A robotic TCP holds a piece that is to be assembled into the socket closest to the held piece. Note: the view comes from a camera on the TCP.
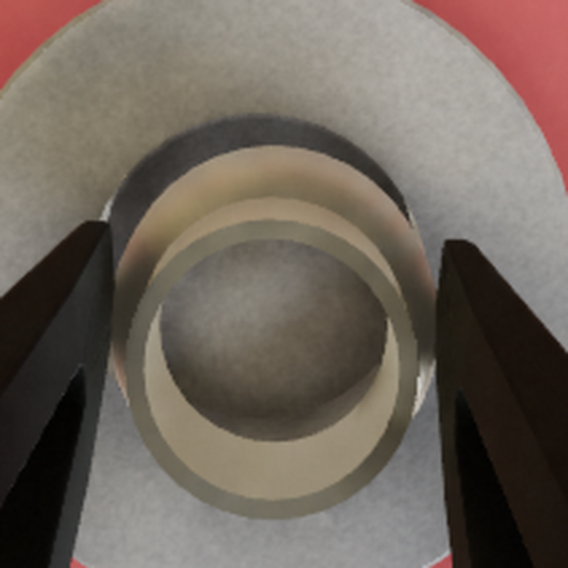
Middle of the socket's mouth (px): (257, 285)
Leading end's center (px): (274, 304)
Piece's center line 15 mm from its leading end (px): (271, 356)
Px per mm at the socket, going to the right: 8.0

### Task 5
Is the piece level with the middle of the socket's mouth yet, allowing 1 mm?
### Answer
No
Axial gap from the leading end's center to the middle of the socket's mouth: 4.7 mm
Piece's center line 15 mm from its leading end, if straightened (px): (273, 356)

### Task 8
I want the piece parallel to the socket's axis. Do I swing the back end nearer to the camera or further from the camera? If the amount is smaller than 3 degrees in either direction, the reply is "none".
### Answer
none

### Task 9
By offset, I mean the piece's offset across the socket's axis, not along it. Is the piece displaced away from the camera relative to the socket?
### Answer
Yes
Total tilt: 1 degree
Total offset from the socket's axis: 2.3 mm
